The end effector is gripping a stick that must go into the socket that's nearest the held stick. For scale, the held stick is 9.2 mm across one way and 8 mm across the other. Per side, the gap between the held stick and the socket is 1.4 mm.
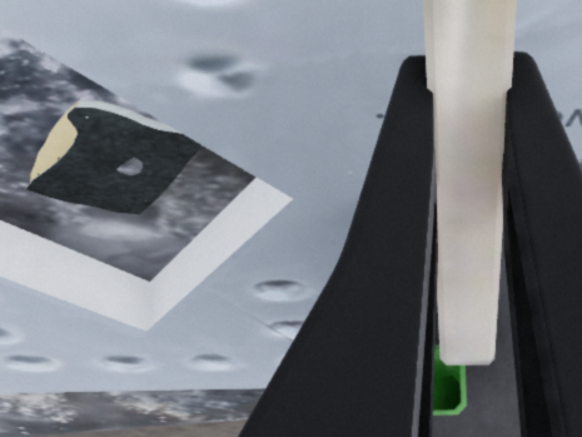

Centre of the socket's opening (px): (426, 379)
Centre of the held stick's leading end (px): (467, 341)
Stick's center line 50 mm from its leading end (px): (467, 211)
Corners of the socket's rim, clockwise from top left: (393, 350), (459, 349), (461, 409), (392, 410)
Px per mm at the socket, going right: 5.6
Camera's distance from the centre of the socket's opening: 21.9 cm
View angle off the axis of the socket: 18°
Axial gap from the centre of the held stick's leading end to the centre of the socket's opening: 12 mm
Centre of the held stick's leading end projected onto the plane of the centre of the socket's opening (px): (466, 365)
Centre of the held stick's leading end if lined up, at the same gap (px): (425, 356)

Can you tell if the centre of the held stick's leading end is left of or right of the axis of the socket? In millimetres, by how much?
Right, 7 mm

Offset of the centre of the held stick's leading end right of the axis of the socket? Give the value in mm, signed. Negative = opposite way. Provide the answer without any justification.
7

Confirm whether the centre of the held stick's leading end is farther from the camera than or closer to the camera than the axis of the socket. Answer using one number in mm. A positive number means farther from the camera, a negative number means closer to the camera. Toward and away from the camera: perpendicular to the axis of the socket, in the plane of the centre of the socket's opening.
2

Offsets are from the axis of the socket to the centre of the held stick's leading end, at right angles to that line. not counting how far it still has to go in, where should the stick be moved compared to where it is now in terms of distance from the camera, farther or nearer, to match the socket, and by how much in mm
nearer, 2 mm

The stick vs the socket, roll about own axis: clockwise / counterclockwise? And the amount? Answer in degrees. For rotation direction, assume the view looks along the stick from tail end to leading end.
Clockwise, 1°

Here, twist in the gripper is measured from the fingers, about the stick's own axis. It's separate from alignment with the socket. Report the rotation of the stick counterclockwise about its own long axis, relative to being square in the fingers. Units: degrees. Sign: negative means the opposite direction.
-1

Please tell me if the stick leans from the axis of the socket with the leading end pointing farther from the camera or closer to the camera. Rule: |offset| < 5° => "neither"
neither

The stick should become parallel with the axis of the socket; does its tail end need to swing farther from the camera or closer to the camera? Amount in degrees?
Closer, 1°
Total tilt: 1°
